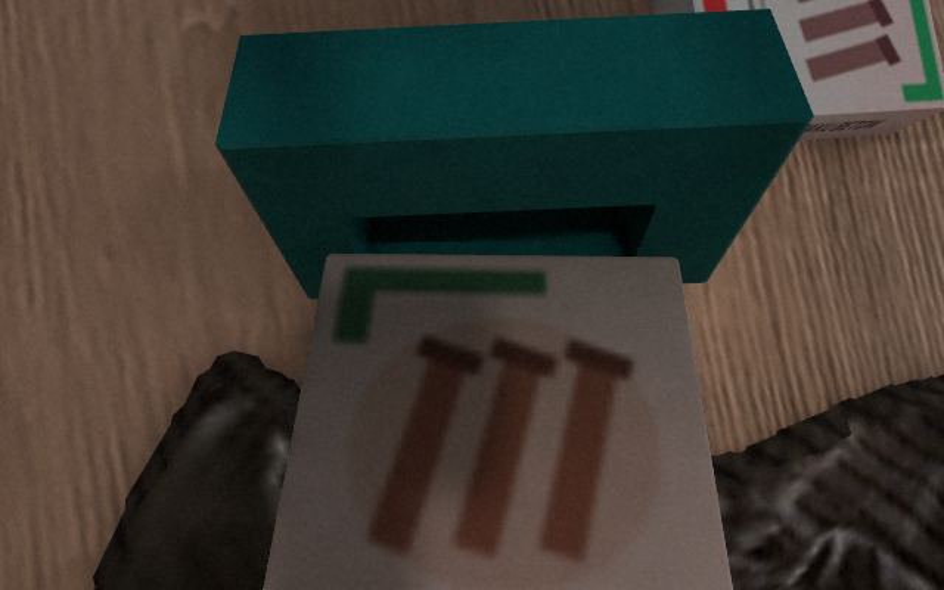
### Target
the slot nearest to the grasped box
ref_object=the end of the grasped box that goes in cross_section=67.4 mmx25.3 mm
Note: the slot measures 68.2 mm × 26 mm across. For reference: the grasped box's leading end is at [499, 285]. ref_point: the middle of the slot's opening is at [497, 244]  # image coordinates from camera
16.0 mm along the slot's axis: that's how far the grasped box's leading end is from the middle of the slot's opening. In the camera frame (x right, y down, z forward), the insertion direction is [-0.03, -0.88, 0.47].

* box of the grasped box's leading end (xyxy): [324, 251, 679, 315]
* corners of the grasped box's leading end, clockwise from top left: [324, 251], [679, 254], [648, 315], [351, 311]
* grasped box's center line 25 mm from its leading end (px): [497, 401]
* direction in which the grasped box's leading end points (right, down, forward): [0.03, -0.87, 0.48]
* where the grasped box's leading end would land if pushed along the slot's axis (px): [495, 222]
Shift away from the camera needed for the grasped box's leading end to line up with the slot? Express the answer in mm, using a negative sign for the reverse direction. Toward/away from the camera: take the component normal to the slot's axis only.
9.0
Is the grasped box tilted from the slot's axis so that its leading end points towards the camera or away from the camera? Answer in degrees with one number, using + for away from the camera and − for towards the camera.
1
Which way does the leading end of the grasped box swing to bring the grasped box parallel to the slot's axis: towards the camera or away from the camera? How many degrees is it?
1° towards
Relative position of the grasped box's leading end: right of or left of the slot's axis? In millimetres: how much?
0.2 mm left
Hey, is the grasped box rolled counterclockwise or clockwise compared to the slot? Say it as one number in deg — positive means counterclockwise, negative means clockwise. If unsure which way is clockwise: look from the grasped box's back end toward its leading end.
0
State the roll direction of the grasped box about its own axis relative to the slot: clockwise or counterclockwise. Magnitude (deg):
0°
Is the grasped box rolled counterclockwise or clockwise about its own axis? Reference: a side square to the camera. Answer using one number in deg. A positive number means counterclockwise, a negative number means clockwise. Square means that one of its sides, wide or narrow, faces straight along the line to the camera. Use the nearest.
0
